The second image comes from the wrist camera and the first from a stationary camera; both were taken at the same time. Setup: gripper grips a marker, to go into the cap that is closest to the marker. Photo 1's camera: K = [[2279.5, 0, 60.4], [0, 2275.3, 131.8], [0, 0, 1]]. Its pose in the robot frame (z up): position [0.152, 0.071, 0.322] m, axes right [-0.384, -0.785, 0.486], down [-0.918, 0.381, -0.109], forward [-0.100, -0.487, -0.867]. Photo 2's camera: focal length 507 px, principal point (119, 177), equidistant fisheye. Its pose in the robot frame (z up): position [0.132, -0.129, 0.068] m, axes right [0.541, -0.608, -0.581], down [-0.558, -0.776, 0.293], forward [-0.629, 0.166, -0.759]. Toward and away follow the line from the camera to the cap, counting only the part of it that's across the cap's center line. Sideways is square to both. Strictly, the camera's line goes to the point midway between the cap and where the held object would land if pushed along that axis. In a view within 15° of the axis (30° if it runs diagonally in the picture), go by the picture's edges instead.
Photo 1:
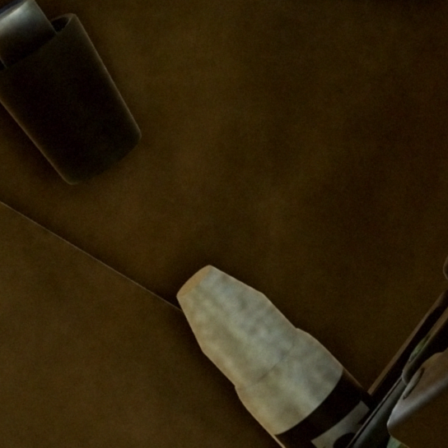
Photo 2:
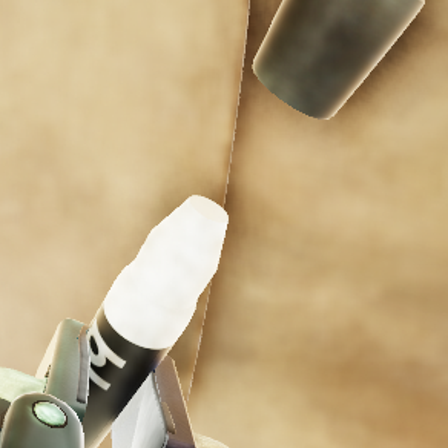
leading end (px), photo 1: (193, 281)
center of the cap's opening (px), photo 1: (103, 157)
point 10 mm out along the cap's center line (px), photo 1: (135, 204)
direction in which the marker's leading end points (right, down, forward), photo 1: [-0.68, -0.72, -0.12]
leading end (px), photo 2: (209, 208)
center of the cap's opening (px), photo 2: (293, 88)
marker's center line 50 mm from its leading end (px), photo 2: (102, 377)
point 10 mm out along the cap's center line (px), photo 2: (261, 136)
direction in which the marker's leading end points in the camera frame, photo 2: [0.40, -0.81, -0.42]
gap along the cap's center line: 27 mm
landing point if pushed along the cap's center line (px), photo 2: (289, 90)
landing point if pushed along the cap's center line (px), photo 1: (109, 156)
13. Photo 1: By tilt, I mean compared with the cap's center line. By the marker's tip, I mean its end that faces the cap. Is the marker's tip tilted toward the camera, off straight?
No.
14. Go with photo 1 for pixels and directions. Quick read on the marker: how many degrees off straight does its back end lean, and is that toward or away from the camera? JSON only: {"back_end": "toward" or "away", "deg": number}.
{"back_end": "toward", "deg": 5.4}
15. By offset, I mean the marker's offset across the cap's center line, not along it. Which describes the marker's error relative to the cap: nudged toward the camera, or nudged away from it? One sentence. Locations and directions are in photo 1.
It's nudged toward the camera.
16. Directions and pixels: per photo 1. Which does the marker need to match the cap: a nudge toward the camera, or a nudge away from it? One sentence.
It needs a nudge away from the camera.
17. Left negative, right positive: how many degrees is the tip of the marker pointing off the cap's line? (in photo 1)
-9.3°
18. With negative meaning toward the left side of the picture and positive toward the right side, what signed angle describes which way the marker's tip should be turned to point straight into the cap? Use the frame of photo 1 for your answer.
+9.3°
